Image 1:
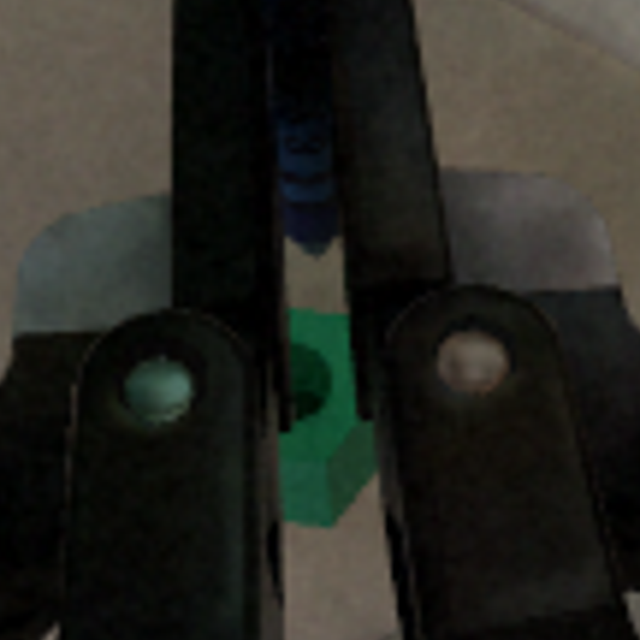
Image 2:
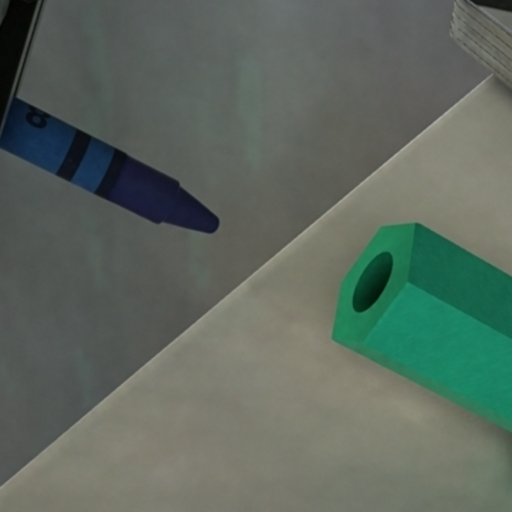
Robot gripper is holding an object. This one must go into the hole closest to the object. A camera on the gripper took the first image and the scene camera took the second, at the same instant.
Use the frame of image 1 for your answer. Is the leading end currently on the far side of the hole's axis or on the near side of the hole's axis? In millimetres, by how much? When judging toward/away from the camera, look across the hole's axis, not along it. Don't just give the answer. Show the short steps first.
Image 1: leading end at (315, 249), hole at (290, 381)
Image 2: leading end at (218, 227), hole at (372, 281)
Let g be the gap along the axis, d the offset away from image 1's camera, and s the offset to the right in image 1
s ≈ 4.8 mm
In image 1 it looks 15.1 mm out along the axis: 0.3 g + 0.95 d - 0.04 s = 15.1
In image 2 it looks 26.0 mm out along the axis: 0.92 g + 0.23 d + 0.33 s = 26.0
Solving: g = 24.4 mm, d = 8.4 mm
Answer: 8.4 mm to the far side
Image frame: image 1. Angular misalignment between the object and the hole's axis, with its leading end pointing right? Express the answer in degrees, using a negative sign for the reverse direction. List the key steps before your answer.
Leading end at (315, 249)
50 mm back along its center line: (294, 12)
If it were straight, that would be at (299, 24)
The difference has a component of 3.4 px left
At about 11.58 px/mm, that's 3.4 / 11.58 = 0.3 mm
Its rear end leans asin(0.3 / 50) = 0° that way
Answer: 0
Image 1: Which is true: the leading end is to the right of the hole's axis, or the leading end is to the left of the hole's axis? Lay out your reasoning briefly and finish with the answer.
Leading end at (315, 249), hole at (290, 381)
Gap along the axis ≈ 24.5 mm
Pushed straight in, it lands at (320, 319)
Its miss has a component of 36.3 px right
Scale that way ≈ 7.57 px/mm
Offset = 36.3 / 7.57 = 4.8 mm
Answer: right
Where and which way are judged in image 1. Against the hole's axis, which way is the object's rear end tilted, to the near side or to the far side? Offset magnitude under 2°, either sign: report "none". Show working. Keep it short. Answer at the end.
If it were straight, the object would be seen about 23° from end-on
It's seen about 24° from end-on
Its rear end leans 24 - 23 = 1° to the far side, so its leading end points to the near side
Answer: none
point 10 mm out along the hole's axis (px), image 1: (287, 358)
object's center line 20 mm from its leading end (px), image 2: (105, 171)
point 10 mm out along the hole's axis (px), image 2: (321, 254)
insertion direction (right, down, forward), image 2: [0.84, 0.42, 0.33]
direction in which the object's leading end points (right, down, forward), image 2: [0.86, 0.40, 0.32]
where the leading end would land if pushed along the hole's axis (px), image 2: (342, 293)
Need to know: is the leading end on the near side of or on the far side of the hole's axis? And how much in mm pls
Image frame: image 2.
8.8 mm to the far side
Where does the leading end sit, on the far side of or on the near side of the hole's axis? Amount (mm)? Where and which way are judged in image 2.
8.8 mm to the far side
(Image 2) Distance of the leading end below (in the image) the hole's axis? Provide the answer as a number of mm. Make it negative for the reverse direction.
4.0
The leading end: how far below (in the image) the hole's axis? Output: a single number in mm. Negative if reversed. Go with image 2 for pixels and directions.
4.0
